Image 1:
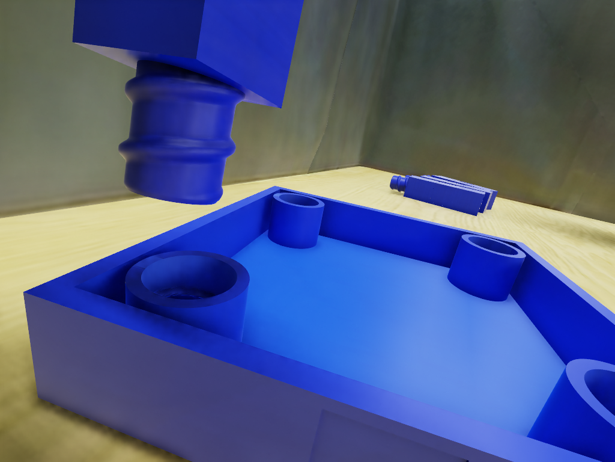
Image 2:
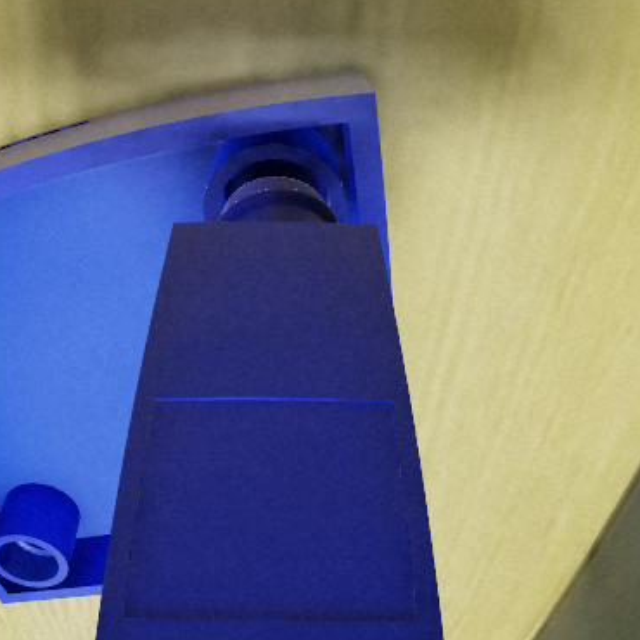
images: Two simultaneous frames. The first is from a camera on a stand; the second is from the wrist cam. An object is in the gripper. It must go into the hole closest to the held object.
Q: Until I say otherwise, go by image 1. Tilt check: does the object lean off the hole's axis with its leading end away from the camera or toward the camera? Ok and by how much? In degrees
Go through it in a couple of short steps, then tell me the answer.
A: If it were straight, the object would be seen about 75° from end-on
It's seen about 80° from end-on
Its rear end leans 80 - 75 = 5° away from the camera, so its leading end points toward the camera
Answer: 5 degrees toward
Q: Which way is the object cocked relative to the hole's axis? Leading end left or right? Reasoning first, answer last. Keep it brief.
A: Leading end at (174, 194)
30 mm back along its center line: (195, 54)
If it were straight, that would be at (180, 47)
The difference has a component of 15.5 px right
At about 5.39 px/mm, that's 15.5 / 5.39 = 2.9 mm
Its rear end leans asin(2.9 / 30) = 6° that way, so its leading end points left
Answer: Left
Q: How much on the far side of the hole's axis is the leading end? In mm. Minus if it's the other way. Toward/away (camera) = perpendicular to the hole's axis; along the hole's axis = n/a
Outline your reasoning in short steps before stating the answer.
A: Image 1: leading end at (174, 194), hole at (191, 274)
Image 2: leading end at (275, 221), hole at (274, 209)
Let g be the gap along the axis, d the offset away from image 1's camera, and s the offset to the right in image 1
s ≈ -4.9 mm
In image 1 it looks 18.3 mm out along the axis: 0.88 g + 0.48 d + 0.01 s = 18.3
In image 2 it looks 0.1 mm across the axis (right is positive): 0.69 d - 0.73 s = 0.1
Solving: g = 23.6 mm, d = -5.0 mm
Answer: -5.0
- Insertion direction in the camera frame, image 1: [-0.17, 0.93, 0.32]
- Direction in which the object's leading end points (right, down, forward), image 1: [-0.23, 0.95, 0.20]
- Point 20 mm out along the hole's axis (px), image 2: (274, 246)
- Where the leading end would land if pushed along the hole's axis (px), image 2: (275, 181)
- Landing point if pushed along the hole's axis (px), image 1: (171, 284)
